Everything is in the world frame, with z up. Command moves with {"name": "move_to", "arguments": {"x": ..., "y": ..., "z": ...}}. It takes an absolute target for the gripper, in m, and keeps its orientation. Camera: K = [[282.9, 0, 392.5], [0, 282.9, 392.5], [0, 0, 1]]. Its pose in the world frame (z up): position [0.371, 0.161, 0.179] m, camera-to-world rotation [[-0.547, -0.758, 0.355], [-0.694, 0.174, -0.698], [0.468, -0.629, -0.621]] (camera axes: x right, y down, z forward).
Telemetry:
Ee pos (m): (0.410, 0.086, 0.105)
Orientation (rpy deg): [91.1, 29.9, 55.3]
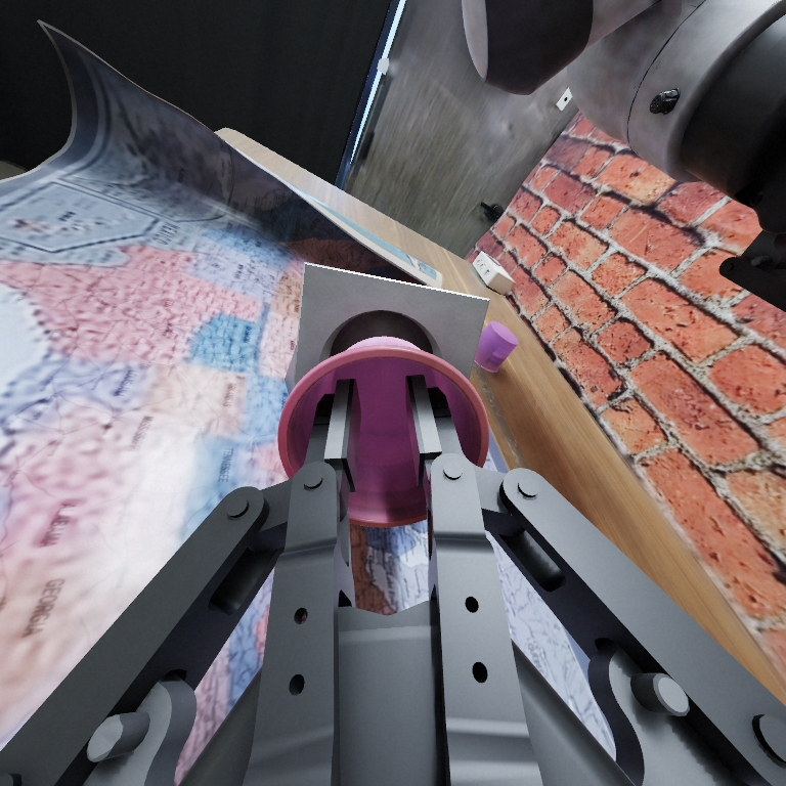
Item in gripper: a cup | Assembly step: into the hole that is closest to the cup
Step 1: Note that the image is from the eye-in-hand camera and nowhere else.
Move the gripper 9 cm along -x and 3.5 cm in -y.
{"name": "move_to", "arguments": {"x": 0.320, "y": 0.051, "z": 0.105}}
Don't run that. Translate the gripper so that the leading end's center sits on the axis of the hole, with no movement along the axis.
{"name": "move_to", "arguments": {"x": 0.415, "y": 0.087, "z": 0.110}}
